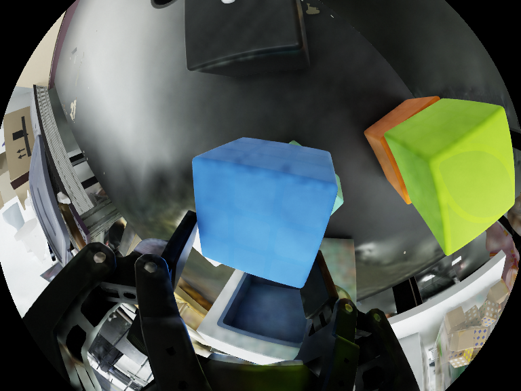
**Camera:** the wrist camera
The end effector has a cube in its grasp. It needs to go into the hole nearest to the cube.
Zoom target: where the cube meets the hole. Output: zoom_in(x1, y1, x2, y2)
zoom_in(110, 101, 400, 391)
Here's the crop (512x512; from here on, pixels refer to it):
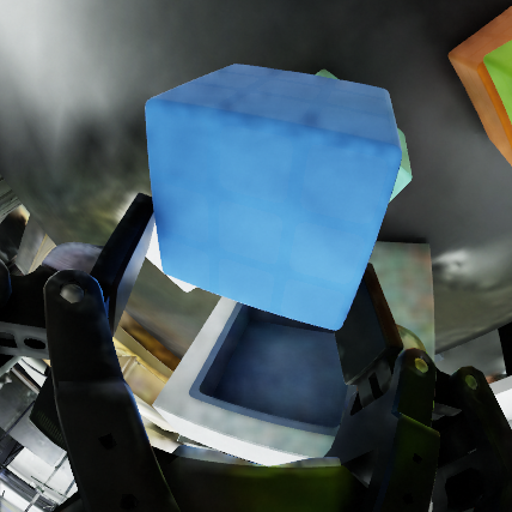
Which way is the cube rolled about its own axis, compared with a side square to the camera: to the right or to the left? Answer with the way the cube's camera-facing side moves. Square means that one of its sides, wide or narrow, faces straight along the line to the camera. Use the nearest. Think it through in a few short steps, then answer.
Across its leading end, its midline runs from (197, 227) to (351, 271)
Square to the camera, that would run from (190, 238) to (351, 257)
So it's rolled about 14° to the left
Answer: Left
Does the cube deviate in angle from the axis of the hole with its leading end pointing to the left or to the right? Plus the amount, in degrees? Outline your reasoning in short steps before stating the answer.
Leading end at (270, 249)
50 mm back along its center line: (286, 115)
If it were straight, that would be at (249, 112)
The difference has a component of 35.0 px to the right
At about 3.5 px/mm, that's 35.0 / 3.5 = 10.0 mm
Its back end leans asin(10.0 / 50) = 12° that way, so its leading end points to the left
Answer: Left, 12°
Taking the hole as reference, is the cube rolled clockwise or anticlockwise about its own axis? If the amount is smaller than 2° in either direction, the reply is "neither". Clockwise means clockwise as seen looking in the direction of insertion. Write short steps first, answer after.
Across its leading end, its midline runs from (197, 227) to (351, 271)
Matched to the hole, that would run from (198, 226) to (351, 272)
So it's rolled about 1° anticlockwise
Answer: neither
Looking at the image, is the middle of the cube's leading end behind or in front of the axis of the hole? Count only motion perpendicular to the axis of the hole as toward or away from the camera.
Behind
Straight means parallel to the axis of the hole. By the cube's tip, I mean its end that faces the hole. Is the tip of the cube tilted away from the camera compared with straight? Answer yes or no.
yes
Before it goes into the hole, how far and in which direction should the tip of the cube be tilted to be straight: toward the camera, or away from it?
5° toward the camera
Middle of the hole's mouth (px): (283, 357)
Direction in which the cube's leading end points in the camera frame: [-0.08, 0.88, 0.47]
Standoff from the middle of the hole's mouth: 59.6 mm
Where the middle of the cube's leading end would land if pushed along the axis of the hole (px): (285, 344)
